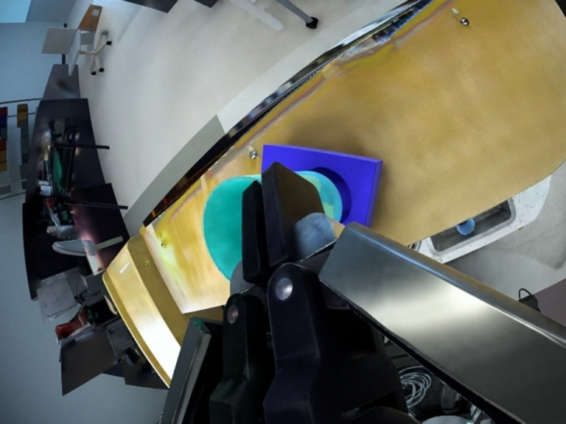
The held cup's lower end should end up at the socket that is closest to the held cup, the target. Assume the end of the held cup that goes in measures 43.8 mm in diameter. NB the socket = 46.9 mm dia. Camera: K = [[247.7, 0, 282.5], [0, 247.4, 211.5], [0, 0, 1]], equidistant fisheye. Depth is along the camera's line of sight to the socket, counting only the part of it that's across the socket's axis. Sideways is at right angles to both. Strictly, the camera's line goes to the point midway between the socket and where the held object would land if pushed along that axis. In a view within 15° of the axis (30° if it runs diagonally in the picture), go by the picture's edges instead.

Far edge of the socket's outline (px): (293, 213)
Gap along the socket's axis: 24.1 mm
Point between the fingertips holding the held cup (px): (277, 185)
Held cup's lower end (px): (309, 205)
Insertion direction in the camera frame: [0.49, -0.23, 0.84]
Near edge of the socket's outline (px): (347, 185)
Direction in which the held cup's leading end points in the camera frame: [0.49, -0.23, 0.84]
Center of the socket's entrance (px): (319, 200)
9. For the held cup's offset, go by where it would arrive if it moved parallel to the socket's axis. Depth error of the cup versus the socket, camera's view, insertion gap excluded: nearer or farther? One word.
nearer
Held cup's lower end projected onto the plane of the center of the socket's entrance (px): (323, 198)
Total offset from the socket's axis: 3.7 mm
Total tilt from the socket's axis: 0 deg
